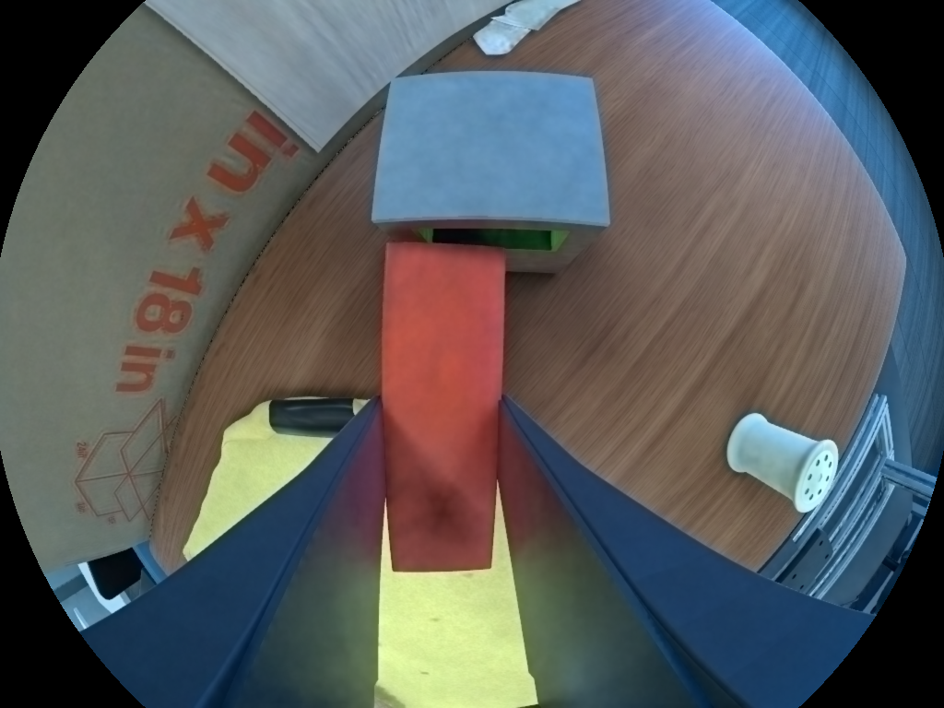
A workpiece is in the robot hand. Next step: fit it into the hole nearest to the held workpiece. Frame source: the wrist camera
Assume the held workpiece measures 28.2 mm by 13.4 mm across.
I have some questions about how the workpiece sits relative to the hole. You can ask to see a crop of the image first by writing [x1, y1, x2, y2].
[240, 190, 680, 630]
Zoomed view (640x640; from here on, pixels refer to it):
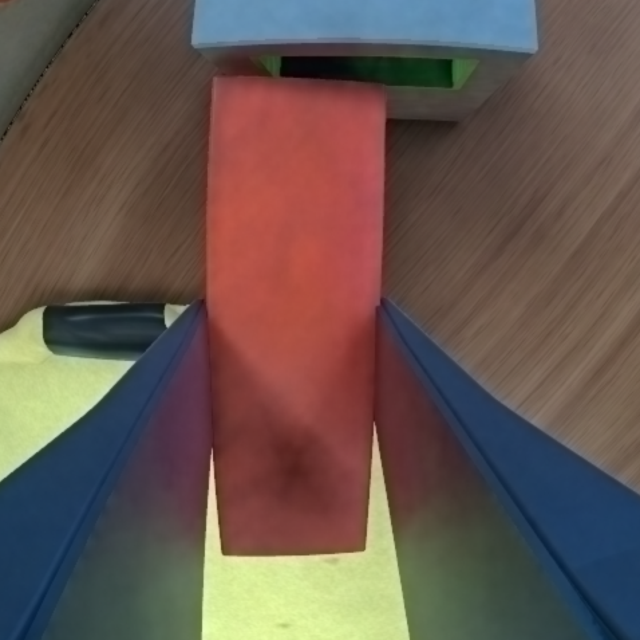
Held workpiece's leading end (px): [298, 87]
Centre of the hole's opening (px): [364, 72]
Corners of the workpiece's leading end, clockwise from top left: [212, 74], [387, 82], [370, 100], [220, 93]
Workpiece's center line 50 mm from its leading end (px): [291, 372]
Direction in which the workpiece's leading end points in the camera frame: [0.03, -1.00, -0.06]
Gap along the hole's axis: 2.8 mm
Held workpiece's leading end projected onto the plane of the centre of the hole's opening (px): [298, 72]
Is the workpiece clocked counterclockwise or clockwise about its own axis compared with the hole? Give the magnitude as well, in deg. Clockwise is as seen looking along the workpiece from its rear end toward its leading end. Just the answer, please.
Clockwise, 12.6°
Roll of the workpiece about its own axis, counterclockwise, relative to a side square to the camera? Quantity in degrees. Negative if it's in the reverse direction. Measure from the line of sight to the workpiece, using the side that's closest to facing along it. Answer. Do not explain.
-3.0
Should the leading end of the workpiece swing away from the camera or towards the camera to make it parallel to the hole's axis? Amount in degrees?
Towards, 0.6°
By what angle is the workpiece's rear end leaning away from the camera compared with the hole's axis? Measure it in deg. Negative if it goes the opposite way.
-0.6
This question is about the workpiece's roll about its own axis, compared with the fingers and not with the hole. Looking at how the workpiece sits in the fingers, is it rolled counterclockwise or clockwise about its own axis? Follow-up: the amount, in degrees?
Clockwise, 2.3°
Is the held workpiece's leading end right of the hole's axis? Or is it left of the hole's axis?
Left
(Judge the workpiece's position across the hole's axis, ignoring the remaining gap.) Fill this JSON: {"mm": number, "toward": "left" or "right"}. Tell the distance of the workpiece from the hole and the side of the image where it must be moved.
{"mm": 11.4, "toward": "right"}
